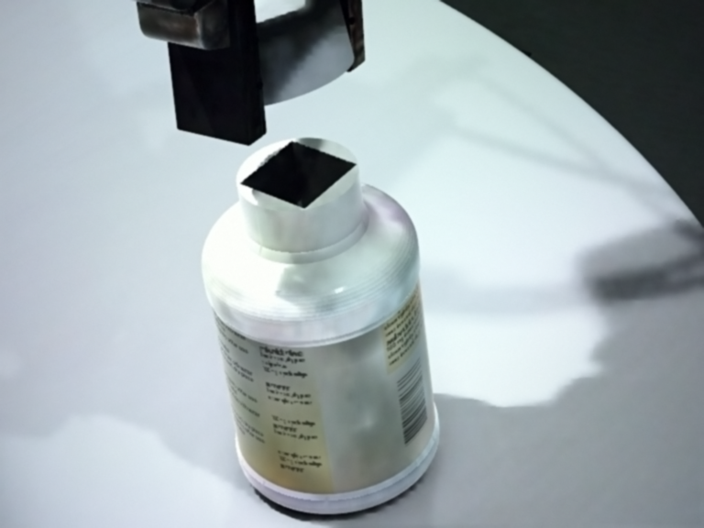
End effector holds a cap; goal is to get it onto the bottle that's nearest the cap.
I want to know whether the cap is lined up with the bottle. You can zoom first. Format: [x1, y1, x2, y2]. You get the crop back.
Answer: [110, 0, 420, 310]
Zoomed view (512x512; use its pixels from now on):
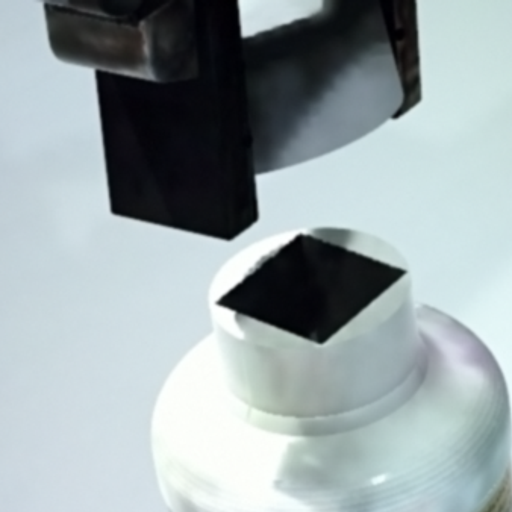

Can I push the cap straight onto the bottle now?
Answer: No. Swing the cap's rear end 7° right and 15° toward the camera, pivoting on its lower end. Then push it straight on.

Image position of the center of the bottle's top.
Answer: (309,286)

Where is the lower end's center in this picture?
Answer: (273,127)

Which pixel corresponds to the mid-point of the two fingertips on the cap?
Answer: (272,163)

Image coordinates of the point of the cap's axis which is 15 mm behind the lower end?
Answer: (246,31)

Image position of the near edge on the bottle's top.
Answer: (319,347)

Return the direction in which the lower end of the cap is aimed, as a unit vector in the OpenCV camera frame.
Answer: [0.25, 0.89, 0.39]

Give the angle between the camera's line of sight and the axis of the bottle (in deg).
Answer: 55°

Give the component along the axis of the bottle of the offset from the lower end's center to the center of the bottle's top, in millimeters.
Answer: 29 mm

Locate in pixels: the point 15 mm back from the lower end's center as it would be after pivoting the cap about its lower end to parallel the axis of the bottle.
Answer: (260,40)

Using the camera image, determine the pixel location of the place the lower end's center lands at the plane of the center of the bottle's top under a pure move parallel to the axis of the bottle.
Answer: (298,287)

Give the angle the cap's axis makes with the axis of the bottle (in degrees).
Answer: 17°
